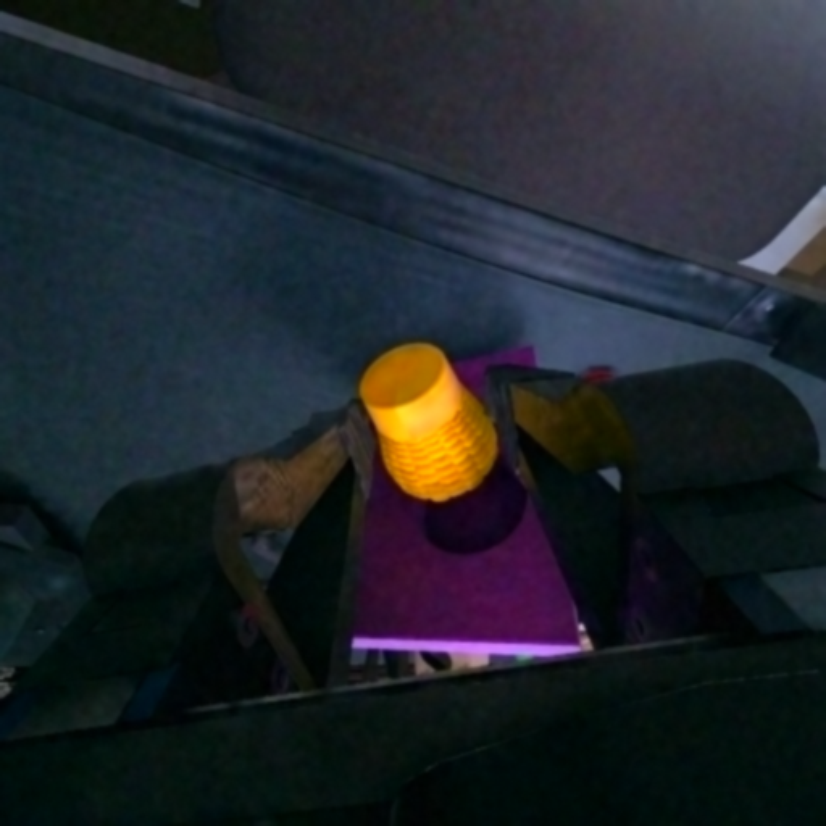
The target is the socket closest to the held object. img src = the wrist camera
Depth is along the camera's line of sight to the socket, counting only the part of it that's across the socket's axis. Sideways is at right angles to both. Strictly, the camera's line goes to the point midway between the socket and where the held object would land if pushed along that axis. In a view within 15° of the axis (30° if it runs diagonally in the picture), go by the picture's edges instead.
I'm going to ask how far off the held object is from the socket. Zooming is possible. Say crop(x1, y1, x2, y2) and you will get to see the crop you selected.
crop(320, 300, 630, 610)
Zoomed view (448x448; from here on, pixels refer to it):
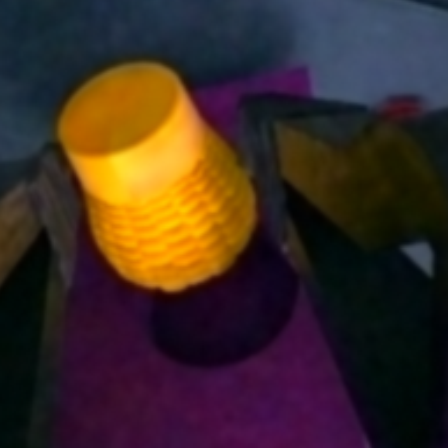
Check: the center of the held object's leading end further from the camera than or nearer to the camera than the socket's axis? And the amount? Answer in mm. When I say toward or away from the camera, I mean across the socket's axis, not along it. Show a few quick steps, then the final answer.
Leading end at [179, 221], socket at [212, 283]
Gap along the axis ≈ 14.0 mm
Pushed straight in, it lands at [195, 251]
Its miss has a component of 36.1 px further from the camera
Scale that way ≈ 3.39 px/mm
Offset = 36.1 / 3.39 = 10.6 mm
Final answer: 10.6 mm further
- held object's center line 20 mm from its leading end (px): [151, 169]
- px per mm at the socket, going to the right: 4.1
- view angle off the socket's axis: 32°
